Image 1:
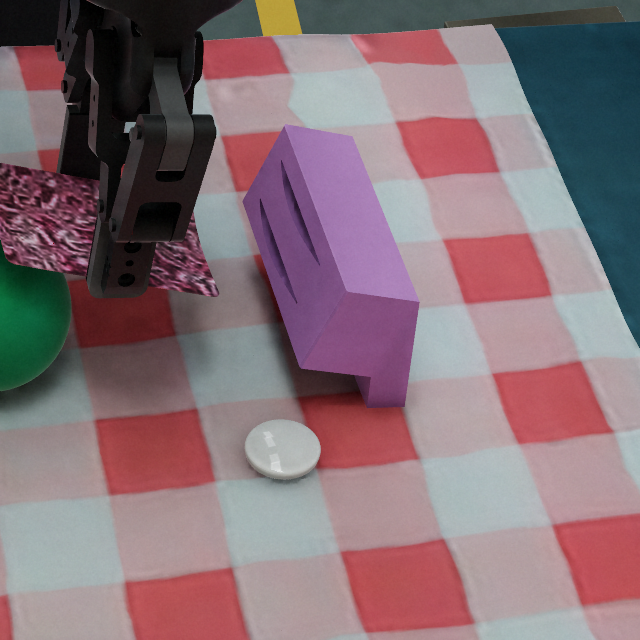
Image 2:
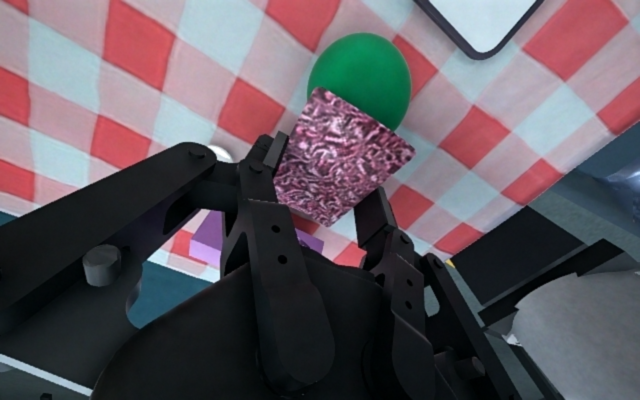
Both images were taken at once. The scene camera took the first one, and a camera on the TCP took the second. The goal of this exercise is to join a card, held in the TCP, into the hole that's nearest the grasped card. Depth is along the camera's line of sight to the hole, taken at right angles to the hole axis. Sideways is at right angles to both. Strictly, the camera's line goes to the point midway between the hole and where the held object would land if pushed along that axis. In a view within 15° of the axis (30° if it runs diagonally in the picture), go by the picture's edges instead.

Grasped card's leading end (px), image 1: x=204, y=249
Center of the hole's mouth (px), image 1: x=275, y=254
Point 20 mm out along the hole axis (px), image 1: x=230, y=248
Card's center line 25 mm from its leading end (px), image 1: x=145, y=239
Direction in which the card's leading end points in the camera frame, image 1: [0.87, 0.14, 0.47]
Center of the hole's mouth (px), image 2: x=279, y=230
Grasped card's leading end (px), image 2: x=295, y=210
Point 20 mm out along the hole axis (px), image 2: x=287, y=219
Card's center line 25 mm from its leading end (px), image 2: x=310, y=192
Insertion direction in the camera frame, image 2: [-0.46, 0.52, 0.72]
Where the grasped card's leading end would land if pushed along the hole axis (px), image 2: x=282, y=227
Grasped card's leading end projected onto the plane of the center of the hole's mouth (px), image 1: x=270, y=259
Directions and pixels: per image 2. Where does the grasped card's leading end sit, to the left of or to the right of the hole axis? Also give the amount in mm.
0.3 mm right
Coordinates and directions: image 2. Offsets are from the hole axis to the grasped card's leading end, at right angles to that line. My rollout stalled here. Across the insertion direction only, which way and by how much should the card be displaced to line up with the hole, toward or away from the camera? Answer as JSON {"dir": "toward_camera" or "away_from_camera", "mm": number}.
{"dir": "toward_camera", "mm": 3.8}
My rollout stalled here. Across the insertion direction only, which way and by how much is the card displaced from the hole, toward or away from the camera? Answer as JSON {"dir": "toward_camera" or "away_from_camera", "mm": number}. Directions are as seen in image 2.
{"dir": "away_from_camera", "mm": 3.8}
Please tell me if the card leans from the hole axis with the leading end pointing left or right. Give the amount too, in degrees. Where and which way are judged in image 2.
1.4° left
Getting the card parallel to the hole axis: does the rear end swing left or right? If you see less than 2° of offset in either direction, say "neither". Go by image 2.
neither
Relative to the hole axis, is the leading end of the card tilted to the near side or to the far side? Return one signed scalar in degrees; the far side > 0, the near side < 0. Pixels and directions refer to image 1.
-0.7
